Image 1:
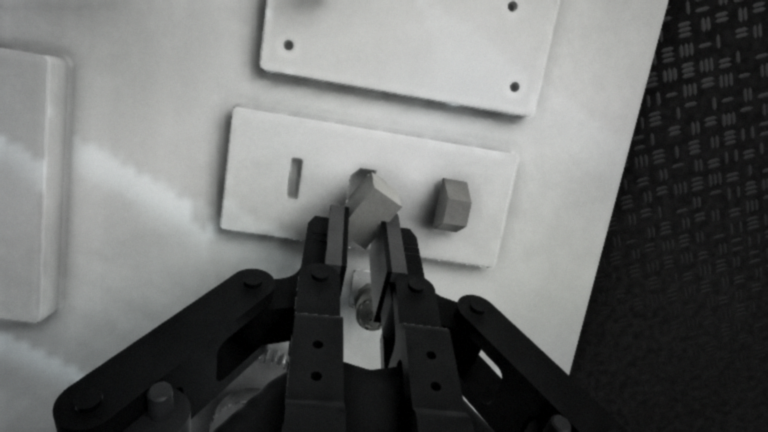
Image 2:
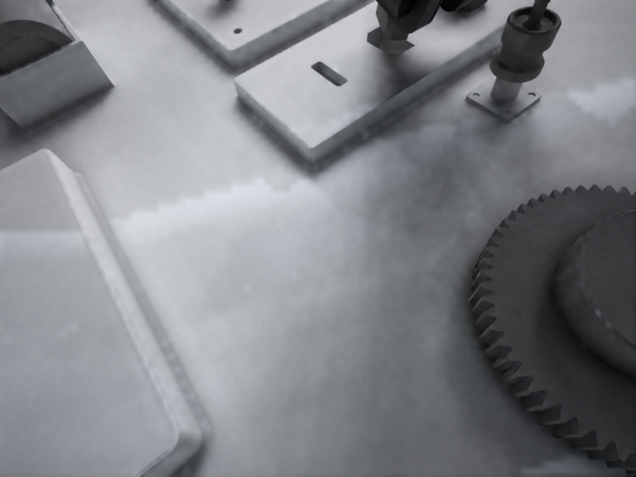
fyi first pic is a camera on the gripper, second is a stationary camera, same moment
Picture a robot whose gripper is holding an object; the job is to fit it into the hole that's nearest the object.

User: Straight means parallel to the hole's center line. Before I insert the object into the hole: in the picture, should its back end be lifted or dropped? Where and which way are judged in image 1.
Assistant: Lifted

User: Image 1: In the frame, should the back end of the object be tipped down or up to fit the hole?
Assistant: up

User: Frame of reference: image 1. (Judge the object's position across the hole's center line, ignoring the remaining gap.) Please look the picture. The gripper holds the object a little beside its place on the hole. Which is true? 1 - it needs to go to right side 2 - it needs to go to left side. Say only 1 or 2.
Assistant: 2
